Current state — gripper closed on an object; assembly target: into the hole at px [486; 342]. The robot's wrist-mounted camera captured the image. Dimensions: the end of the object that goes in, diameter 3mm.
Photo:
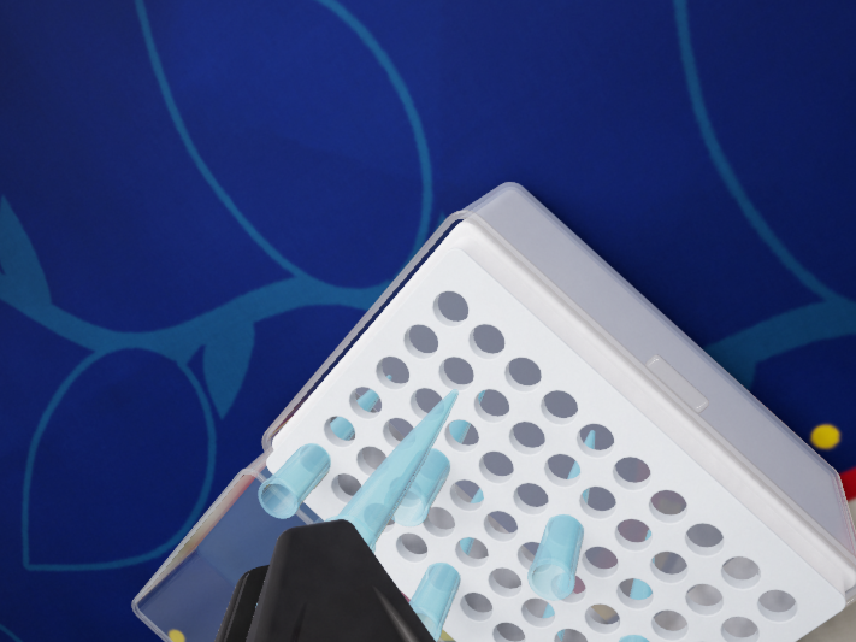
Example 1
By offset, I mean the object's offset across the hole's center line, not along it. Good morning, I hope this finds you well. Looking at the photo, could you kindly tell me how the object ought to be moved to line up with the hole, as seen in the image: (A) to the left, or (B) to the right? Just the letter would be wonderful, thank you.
B

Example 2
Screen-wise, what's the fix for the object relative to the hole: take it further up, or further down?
Take it further up on the screen.

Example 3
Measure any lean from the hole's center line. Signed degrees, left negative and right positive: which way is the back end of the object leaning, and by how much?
-2°

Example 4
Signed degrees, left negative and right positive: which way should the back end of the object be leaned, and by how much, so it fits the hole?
+2°

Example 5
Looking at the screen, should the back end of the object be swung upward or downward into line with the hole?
upward

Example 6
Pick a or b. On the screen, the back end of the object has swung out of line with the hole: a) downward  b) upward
a

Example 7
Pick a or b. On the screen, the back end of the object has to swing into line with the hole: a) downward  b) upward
b
